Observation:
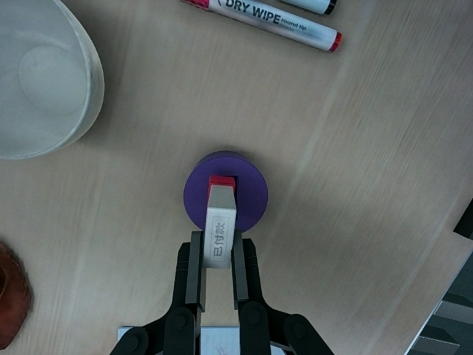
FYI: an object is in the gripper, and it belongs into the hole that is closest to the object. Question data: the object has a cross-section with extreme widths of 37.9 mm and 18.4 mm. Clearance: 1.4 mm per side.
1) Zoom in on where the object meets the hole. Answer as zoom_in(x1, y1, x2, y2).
zoom_in(150, 120, 290, 260)
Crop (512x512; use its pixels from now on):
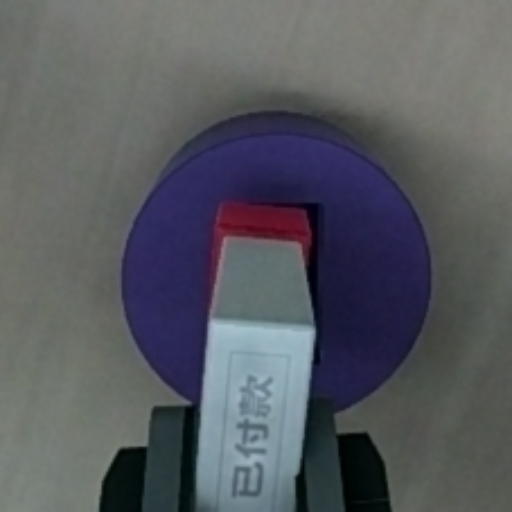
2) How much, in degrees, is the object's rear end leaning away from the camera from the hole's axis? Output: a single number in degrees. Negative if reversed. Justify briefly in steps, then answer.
If it were straight, the object would be seen about 20° from end-on
It's seen about 18° from end-on
Its rear end leans 20 - 18 = 2° towards the camera, so its leading end points away from the camera
So: -2
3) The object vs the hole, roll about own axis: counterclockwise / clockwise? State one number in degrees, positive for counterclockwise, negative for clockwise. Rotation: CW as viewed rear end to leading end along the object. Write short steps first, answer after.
Across its leading end, its midline runs from [213, 285] to [297, 291]
Matched to the hole, that would run from [213, 288] to [297, 288]
So it's rolled about 6° clockwise
So: -6
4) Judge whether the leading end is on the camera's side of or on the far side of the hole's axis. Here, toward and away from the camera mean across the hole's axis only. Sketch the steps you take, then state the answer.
Leading end at [255, 288], hole at [278, 286]
Gap along the axis ≈ 13.9 mm
Pushed straight in, it lands at [255, 268]
Its miss has a component of 19.2 px towards the camera
Scale that way ≈ 4.0 px/mm
Offset = 19.2 / 4.0 = 4.8 mm
So: camera's side
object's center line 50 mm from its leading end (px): [252, 387]
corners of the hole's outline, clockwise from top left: [232, 203], [324, 203], [321, 364], [235, 366]
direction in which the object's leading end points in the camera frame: [-0.06, -0.22, 0.97]
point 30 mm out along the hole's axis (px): [283, 336]
